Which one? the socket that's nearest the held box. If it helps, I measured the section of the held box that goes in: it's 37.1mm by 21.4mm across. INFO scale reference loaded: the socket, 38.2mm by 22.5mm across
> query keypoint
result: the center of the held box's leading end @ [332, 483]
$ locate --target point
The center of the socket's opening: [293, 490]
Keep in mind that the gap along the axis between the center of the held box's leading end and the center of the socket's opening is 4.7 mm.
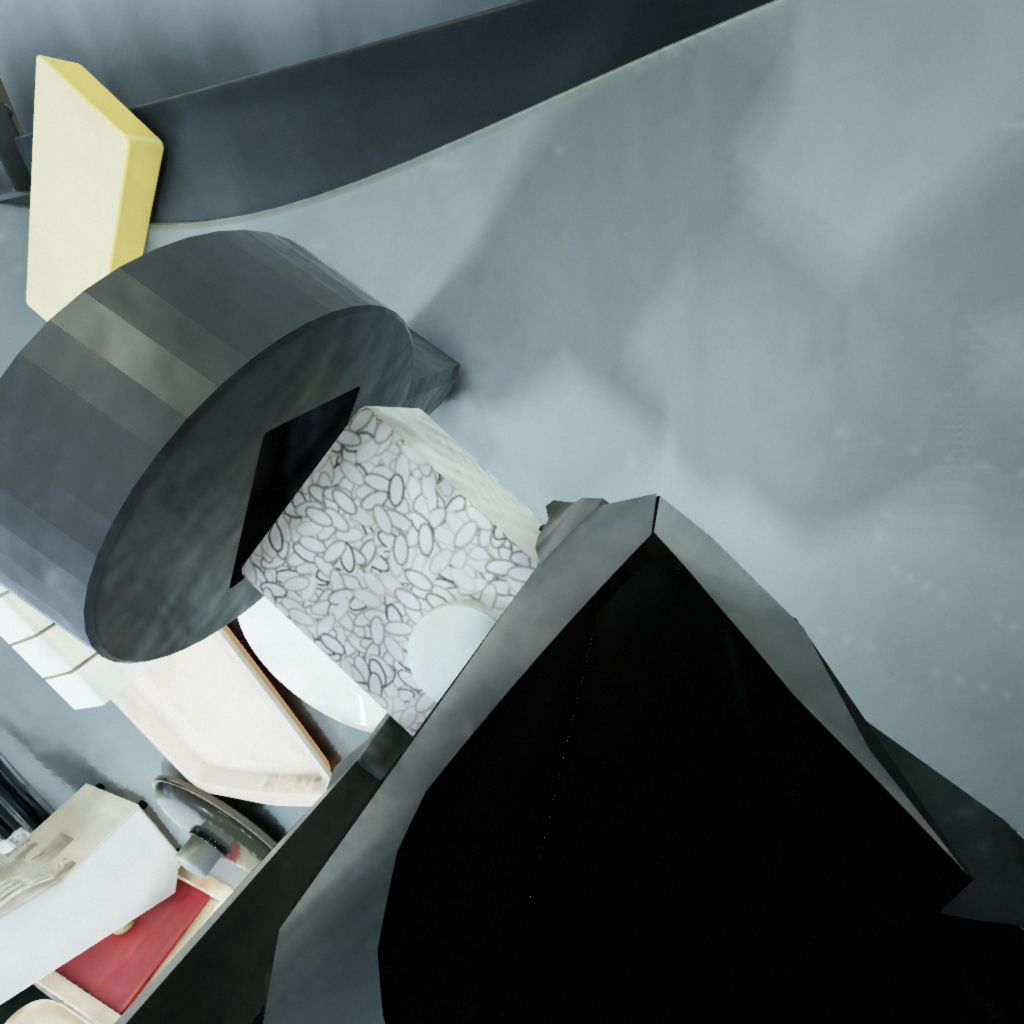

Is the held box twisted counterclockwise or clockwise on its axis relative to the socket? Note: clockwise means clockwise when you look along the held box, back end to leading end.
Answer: clockwise
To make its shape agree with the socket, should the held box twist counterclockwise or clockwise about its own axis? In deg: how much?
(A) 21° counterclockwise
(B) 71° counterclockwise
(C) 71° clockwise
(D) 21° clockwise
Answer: A
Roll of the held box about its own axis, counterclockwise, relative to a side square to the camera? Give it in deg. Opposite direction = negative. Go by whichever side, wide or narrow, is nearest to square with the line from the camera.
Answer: 27
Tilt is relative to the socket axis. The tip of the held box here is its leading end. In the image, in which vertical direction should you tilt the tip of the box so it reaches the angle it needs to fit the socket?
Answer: Down
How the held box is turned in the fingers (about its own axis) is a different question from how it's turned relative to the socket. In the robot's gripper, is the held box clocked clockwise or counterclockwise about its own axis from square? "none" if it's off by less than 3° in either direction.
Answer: clockwise
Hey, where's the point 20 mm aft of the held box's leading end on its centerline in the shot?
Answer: [414, 560]
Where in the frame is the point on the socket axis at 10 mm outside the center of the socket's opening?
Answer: [339, 523]
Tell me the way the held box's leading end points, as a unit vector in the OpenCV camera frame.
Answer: [-0.73, -0.68, 0.03]
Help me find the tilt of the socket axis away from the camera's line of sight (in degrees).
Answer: 70
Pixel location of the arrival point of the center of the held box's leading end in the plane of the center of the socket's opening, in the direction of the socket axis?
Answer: [310, 468]
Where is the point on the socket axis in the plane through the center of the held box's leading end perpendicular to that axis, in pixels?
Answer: [314, 506]
